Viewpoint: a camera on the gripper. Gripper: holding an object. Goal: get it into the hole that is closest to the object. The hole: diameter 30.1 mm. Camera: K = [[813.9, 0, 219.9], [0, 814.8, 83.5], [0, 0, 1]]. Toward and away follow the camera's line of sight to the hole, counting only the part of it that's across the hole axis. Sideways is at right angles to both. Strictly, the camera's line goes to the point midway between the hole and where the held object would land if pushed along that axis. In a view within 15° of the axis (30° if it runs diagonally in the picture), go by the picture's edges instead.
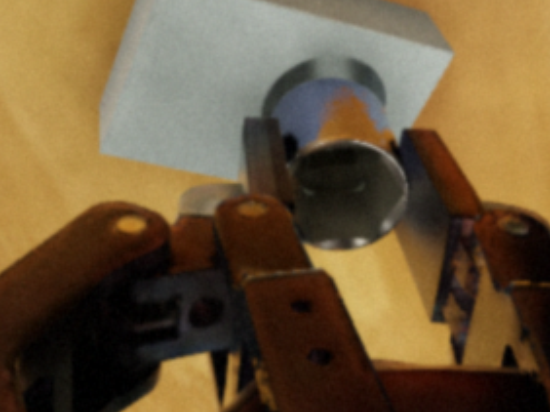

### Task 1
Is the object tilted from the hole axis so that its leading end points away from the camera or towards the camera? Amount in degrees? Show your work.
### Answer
If it were straight, the object would be seen about 40° from end-on
It's seen about 31° from end-on
Its tail end leans 40 - 31 = 9° towards the camera, so its leading end points away from the camera
Answer: away, 9°
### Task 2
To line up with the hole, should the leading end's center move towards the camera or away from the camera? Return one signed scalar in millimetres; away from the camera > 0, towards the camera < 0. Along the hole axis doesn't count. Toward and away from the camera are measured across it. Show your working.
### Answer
Leading end at (327, 127), hole at (324, 109)
Gap along the axis ≈ 8.5 mm
Pushed straight in, it lands at (318, 105)
Its miss has a component of 5.6 px towards the camera
Scale that way ≈ 3.32 px/mm
Offset = 5.6 / 3.32 = 1.7 mm
Answer: 1.7
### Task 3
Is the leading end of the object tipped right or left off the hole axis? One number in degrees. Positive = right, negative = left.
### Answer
5
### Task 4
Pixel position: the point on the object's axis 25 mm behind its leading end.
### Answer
(339, 190)
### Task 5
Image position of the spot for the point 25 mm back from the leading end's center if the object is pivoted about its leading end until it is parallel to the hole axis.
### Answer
(356, 201)
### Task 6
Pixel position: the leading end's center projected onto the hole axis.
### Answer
(332, 131)
